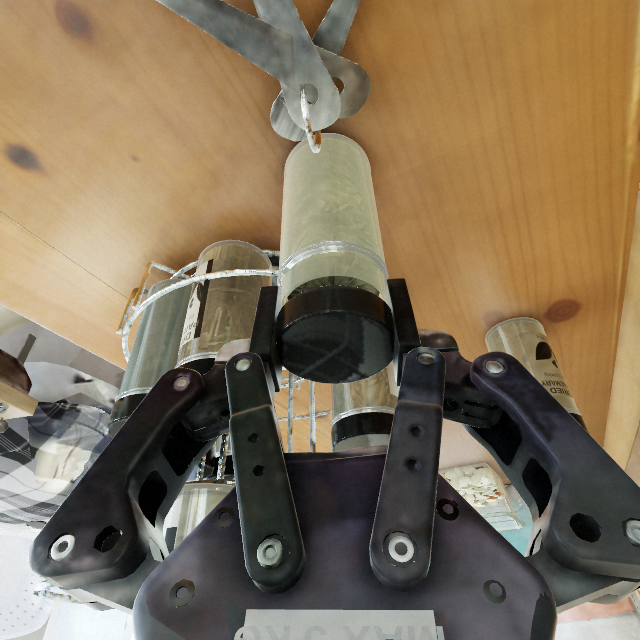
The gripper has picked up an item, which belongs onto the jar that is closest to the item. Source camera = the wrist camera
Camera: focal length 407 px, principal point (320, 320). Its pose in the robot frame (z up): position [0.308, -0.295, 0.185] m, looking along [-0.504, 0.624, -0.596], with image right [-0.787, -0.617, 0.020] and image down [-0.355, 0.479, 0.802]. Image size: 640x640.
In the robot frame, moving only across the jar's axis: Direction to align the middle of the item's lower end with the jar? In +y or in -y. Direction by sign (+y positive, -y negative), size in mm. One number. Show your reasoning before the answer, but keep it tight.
Move right ≈ 0.0 mm, along [-0.75, -0.66, 0.00]
Move away from the camera ≈ -5.8 mm, along [-0.66, 0.75, 0.00]
y: 0.0 × -0.66 + -5.8 × 0.75 = -4.4 mm
So: -4.4
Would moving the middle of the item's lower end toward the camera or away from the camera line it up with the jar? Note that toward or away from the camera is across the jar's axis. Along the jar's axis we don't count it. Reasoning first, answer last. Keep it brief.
Leading end at (335, 326), jar at (334, 309)
Gap along the axis ≈ 3.4 mm
Pushed straight on, it lands at (334, 319)
Its miss has a component of 9.2 px away from the camera
Scale that way ≈ 1.58 px/mm
Offset = 9.2 / 1.58 = 5.8 mm
So: toward
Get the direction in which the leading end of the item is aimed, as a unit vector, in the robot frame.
[-0.06, 0.04, -1.00]
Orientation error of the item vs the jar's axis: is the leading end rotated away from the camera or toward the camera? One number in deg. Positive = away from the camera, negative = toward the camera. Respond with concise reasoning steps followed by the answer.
If it were straight, the item would be seen about 54° from end-on
It's seen about 51° from end-on
Its tail end leans 54 - 51 = 3° toward the camera, so its leading end points away from the camera
So: +3
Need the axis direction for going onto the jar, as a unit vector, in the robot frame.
[0.00, 0.00, -1.00]
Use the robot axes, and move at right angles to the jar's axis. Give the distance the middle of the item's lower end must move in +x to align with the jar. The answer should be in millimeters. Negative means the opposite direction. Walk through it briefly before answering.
Move right ≈ 0.0 mm, along [-0.75, -0.66, 0.00]
Move away from the camera ≈ -5.8 mm, along [-0.66, 0.75, 0.00]
x: 0.0 × -0.75 + -5.8 × -0.66 = 3.8 mm
So: +3.8
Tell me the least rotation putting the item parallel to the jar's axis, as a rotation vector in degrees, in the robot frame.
[-2, -3, 0]
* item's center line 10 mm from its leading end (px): (335, 347)
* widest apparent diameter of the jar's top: 107 px
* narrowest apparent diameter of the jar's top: 66 px
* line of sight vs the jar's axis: 52°
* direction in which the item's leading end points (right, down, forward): [0.00, -0.76, 0.65]
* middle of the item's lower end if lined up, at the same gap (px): (334, 317)
